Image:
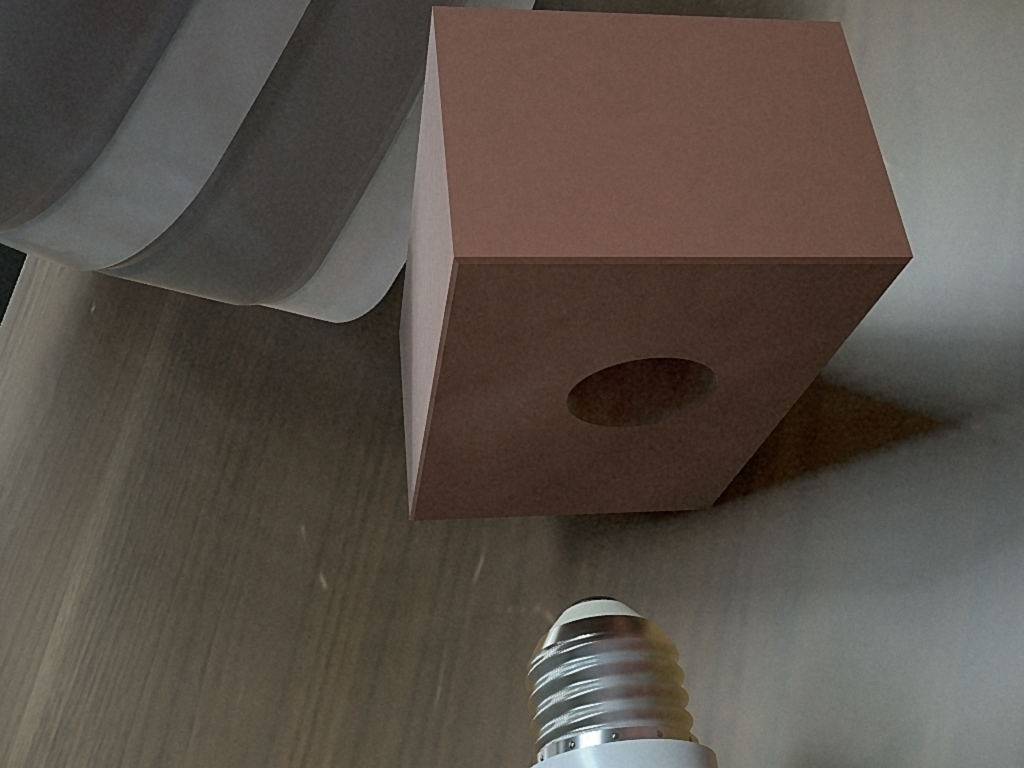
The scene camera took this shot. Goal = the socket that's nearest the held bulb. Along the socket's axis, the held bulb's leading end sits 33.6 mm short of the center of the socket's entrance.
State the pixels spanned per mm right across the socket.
5.8
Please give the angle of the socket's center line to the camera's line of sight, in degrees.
64.4°
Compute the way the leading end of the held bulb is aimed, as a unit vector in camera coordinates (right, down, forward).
[-0.10, -0.81, 0.58]
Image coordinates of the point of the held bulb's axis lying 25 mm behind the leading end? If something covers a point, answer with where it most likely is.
[615, 753]
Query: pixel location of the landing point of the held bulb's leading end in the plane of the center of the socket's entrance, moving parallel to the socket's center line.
[569, 421]
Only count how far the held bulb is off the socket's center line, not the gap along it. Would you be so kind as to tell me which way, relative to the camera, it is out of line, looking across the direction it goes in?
Away from the camera
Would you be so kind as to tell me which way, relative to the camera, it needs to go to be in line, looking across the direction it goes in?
Toward the camera
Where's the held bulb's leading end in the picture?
[593, 603]
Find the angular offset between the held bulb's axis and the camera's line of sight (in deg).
66.4°
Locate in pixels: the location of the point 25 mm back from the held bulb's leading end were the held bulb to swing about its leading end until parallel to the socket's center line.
[613, 759]
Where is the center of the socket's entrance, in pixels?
[642, 394]
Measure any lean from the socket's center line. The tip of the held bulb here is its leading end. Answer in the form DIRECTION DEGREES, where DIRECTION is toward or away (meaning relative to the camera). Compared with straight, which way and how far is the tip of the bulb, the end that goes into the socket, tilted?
away 8.1
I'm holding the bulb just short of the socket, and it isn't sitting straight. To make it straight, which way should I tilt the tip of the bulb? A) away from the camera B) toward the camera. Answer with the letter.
B
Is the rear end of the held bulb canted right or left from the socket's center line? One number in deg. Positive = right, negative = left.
1.2
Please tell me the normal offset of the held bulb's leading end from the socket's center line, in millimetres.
15 mm
